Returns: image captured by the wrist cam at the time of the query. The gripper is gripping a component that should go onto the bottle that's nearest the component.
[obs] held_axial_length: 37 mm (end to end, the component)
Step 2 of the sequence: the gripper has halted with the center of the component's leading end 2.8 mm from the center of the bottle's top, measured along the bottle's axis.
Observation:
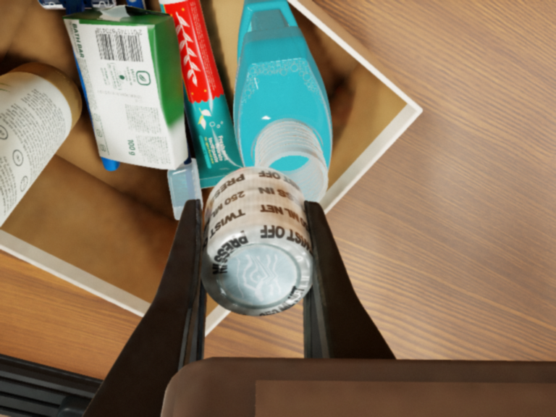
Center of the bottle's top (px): [292, 183]
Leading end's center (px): [256, 206]
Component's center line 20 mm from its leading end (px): [257, 241]
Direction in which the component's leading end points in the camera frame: [-0.05, -0.52, 0.85]
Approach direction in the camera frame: [-0.06, -0.52, 0.85]
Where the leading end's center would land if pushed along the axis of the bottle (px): [255, 201]

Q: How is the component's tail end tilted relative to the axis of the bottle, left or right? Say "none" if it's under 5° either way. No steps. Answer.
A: none

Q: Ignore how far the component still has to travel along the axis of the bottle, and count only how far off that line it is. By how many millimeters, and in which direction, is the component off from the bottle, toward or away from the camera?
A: 6 mm away from the camera

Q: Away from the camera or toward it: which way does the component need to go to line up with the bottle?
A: toward

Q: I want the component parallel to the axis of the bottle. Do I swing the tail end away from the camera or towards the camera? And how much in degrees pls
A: 0°
